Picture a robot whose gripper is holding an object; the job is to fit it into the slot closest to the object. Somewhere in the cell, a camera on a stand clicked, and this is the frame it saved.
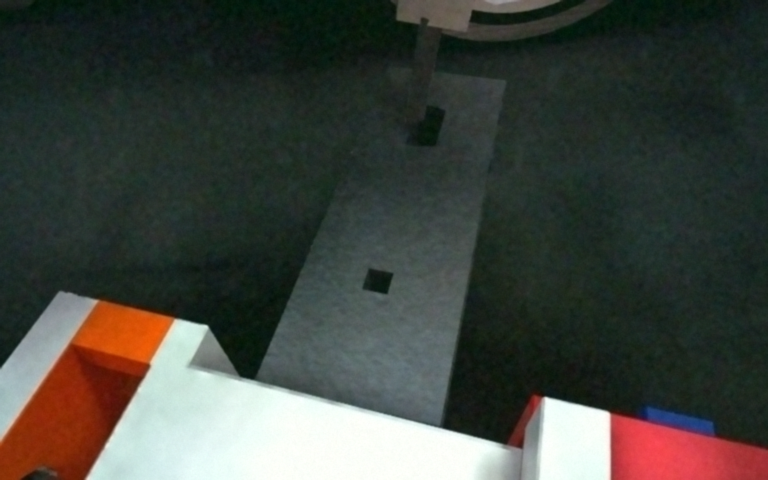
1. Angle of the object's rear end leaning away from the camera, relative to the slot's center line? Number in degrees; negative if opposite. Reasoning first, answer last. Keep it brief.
If it were straight, the object would be seen about 52° from end-on
It's seen about 36° from end-on
Its rear end leans 52 - 36 = 16° closer to the camera, so its lower end points farther from the camera
So: -16
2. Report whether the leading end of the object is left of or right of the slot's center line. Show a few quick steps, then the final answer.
Lower end at [416, 110], slot at [426, 125]
Gap along the axis ≈ 4.1 mm
Pushed straight in, it lands at [415, 124]
Its miss has a component of 10.9 px left
Scale that way ≈ 4.28 px/mm
Offset = 10.9 / 4.28 = 2.5 mm
So: left
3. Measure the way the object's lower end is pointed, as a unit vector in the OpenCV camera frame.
[-0.05, 0.36, 0.93]
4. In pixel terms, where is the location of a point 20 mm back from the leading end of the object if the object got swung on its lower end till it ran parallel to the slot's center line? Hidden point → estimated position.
[418, 28]
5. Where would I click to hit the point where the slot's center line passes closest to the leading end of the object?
[427, 111]
